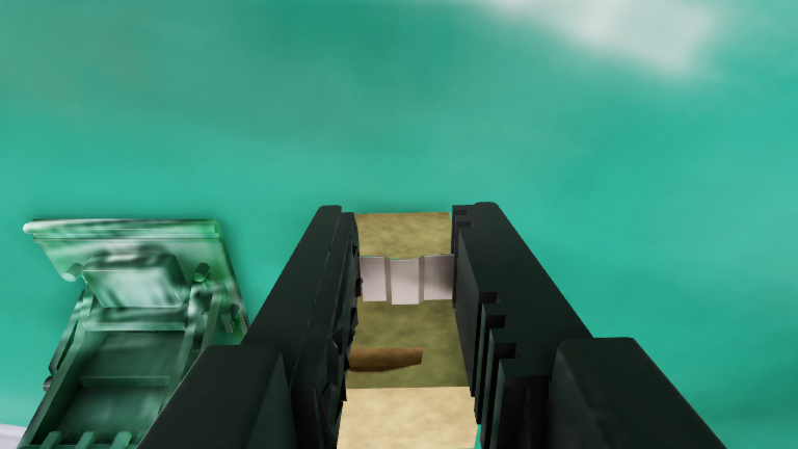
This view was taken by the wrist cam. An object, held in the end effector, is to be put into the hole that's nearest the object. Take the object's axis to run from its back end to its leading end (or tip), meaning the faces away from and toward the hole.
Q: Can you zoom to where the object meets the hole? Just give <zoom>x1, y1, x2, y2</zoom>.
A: <zoom>210, 139, 520, 449</zoom>
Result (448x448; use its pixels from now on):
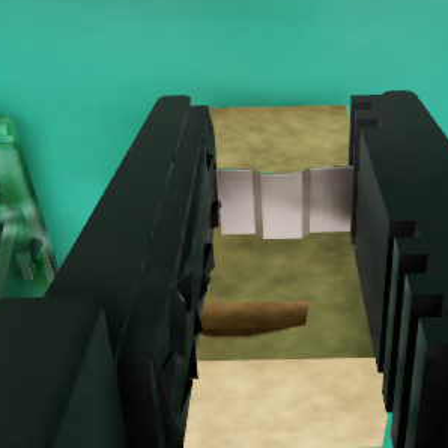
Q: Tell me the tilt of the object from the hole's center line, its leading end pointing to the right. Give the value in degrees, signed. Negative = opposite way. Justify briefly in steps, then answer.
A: Leading end at (288, 229)
10 mm back along its center line: (287, 166)
If it were straight, that would be at (288, 166)
The difference has a component of 0.2 px to the left
At about 8.9 px/mm, that's 0.2 / 8.9 = 0.0 mm
Its back end leans asin(0.0 / 10) = 0° that way
Final answer: 0
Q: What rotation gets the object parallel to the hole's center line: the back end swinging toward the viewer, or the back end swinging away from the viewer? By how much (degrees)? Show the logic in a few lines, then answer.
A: Leading end at (288, 229)
10 mm back along its center line: (287, 166)
If it were straight, that would be at (288, 166)
The difference has a component of 0.1 px toward the viewer
At about 5.78 px/mm, that's 0.1 / 5.78 = 0.0 mm
Its back end leans asin(0.0 / 10) = 0° that way
Final answer: 0°
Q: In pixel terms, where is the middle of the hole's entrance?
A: (239, 318)
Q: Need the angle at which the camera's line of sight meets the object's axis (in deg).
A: 44°
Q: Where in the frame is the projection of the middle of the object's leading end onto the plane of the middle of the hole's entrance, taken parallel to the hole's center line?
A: (288, 318)
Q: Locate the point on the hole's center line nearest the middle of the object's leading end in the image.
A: (232, 229)
